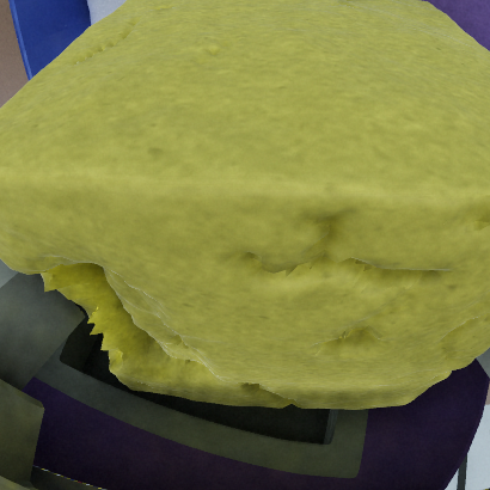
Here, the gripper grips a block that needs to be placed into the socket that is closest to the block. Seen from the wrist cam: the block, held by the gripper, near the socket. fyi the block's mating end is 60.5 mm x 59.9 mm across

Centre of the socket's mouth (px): [222, 286]
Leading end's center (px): [274, 288]
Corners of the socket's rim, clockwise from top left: [160, 179], [361, 215], [331, 448], [56, 361]
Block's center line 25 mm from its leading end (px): [279, 220]
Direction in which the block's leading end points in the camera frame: [-0.02, 0.69, 0.72]
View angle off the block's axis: 30.5°
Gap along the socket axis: 1.4 mm
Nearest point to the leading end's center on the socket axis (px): [221, 283]
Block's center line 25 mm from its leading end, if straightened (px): [279, 220]

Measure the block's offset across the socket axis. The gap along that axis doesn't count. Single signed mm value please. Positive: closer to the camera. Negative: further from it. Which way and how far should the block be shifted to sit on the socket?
-2.1

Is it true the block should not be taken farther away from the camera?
No

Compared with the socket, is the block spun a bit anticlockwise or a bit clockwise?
anticlockwise

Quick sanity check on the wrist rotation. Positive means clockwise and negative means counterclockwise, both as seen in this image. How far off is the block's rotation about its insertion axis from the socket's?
-10.2°

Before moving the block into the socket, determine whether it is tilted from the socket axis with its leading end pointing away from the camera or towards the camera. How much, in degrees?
0.3° away
